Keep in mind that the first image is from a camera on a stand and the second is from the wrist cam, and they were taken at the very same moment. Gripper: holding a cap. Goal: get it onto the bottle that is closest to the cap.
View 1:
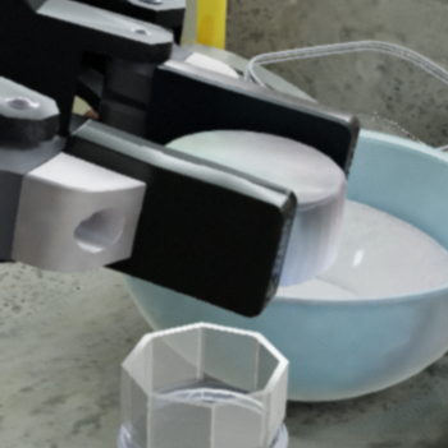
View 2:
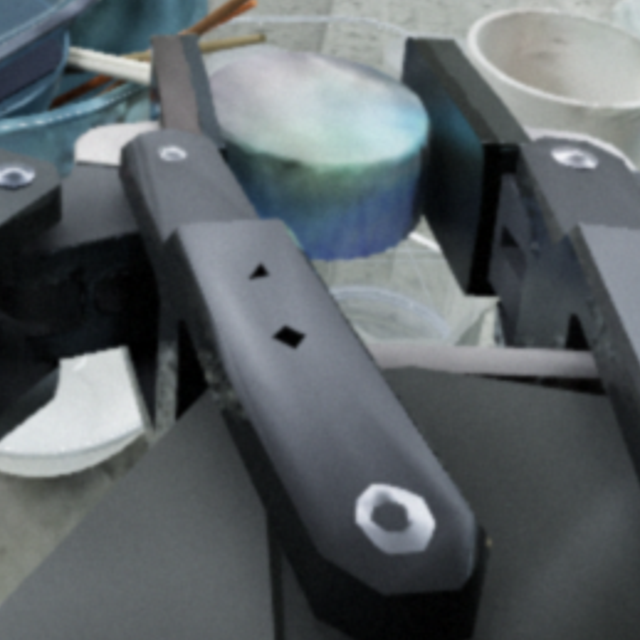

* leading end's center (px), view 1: [243, 243]
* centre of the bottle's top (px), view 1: [206, 363]
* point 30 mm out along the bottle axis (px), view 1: [212, 207]
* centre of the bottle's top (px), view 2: [389, 281]
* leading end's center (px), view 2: [305, 189]
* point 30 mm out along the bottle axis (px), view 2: [416, 123]
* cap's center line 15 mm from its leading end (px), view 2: [314, 103]
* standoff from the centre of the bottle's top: 17 mm
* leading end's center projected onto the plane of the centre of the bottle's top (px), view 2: [294, 276]
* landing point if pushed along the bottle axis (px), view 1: [238, 325]
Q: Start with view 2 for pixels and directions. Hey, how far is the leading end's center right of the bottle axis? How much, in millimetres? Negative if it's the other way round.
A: -14
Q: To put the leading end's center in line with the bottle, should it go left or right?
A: right
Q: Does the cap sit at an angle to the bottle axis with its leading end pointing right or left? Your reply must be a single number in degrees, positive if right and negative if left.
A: +1
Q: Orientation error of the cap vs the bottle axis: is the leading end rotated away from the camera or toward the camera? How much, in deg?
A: toward, 3 degrees
